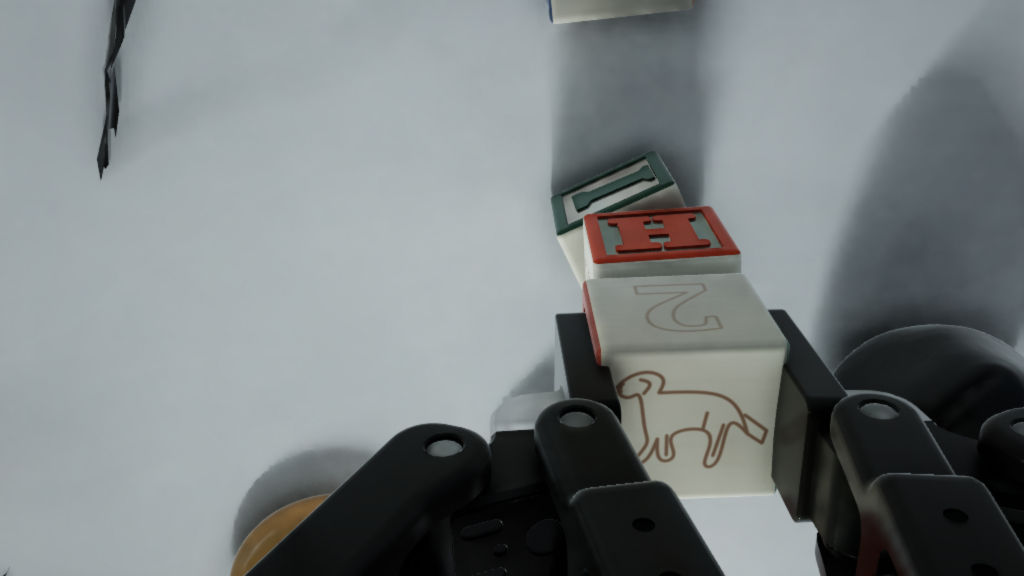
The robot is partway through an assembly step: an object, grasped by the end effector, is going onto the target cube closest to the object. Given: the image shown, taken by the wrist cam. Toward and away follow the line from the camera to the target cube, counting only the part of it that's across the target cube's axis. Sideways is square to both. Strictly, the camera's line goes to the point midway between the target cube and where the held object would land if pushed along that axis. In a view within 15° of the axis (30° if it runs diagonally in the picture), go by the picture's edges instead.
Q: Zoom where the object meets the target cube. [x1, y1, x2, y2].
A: [490, 170, 770, 450]
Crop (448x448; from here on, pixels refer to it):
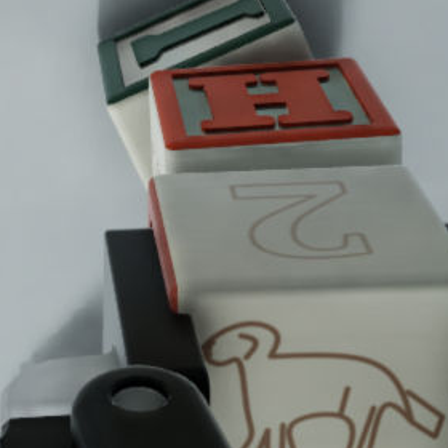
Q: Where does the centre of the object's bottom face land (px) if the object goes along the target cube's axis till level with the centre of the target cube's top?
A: (263, 247)
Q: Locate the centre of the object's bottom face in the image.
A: (274, 279)
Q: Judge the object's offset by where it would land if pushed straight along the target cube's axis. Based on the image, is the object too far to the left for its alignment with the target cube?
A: Yes
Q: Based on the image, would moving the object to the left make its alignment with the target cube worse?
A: Yes
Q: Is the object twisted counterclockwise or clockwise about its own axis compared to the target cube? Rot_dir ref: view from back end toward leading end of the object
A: Clockwise
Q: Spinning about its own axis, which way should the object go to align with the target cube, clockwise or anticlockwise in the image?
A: It should go anticlockwise.
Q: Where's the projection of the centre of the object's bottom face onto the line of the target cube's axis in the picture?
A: (297, 283)
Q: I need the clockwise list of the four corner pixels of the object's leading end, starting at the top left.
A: (146, 171), (408, 161), (394, 380), (147, 390)
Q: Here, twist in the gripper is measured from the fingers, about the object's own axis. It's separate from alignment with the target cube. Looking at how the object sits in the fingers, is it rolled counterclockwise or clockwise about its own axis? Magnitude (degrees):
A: Counterclockwise, 1°
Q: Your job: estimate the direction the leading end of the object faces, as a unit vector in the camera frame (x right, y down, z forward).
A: [-0.02, -0.38, 0.92]
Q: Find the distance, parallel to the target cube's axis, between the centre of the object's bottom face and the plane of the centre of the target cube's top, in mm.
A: 9.2 mm
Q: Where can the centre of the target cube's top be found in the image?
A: (285, 251)
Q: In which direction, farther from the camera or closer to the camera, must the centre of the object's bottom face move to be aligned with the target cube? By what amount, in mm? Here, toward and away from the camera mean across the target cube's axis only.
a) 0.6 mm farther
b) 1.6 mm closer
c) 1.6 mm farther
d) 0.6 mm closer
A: c
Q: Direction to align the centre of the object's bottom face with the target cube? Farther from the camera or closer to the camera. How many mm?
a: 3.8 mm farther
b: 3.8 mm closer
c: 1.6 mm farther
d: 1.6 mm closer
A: c
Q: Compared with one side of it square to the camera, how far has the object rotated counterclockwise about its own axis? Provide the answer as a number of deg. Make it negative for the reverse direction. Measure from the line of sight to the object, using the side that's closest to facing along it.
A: -20
